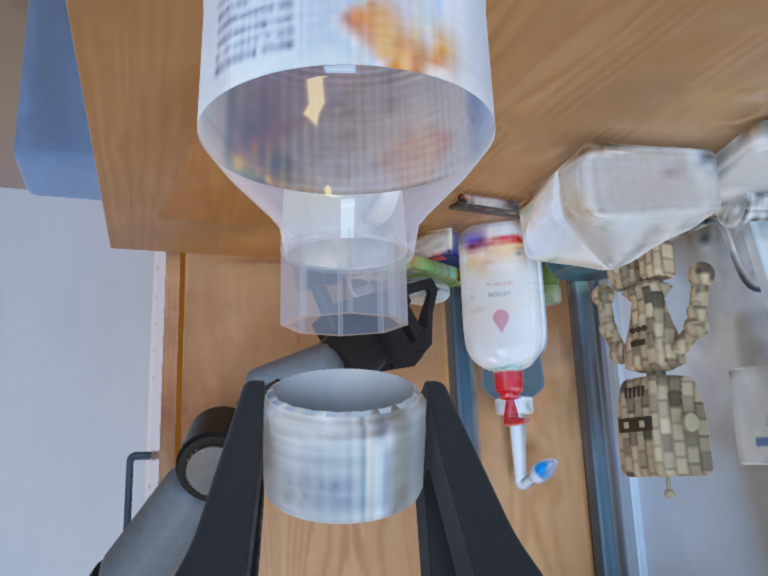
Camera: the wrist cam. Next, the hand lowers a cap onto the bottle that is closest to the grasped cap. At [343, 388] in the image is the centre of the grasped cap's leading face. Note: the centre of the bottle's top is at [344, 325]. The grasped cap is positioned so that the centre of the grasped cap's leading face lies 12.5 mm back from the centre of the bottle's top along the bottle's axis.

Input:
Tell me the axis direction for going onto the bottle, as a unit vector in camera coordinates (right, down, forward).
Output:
[-0.03, -0.97, 0.24]
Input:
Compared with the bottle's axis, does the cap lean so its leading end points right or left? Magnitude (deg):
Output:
1 deg right
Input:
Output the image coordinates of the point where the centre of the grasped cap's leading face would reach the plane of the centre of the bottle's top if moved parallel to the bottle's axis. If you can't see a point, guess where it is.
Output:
[343, 318]
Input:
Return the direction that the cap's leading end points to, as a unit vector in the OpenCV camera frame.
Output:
[0.01, -0.99, -0.17]
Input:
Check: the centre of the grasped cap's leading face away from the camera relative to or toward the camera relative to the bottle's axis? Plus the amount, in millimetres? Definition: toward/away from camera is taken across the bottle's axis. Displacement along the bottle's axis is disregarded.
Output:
6.0 mm toward
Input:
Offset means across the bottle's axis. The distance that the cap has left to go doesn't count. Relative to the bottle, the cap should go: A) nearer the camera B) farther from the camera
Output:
B
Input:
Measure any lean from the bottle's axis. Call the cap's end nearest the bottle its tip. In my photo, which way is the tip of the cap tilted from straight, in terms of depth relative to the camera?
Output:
Toward the camera
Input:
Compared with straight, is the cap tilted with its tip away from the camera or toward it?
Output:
It's tilted with its tip toward the camera.
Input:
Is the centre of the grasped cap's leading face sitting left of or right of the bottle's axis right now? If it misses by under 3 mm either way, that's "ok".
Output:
ok
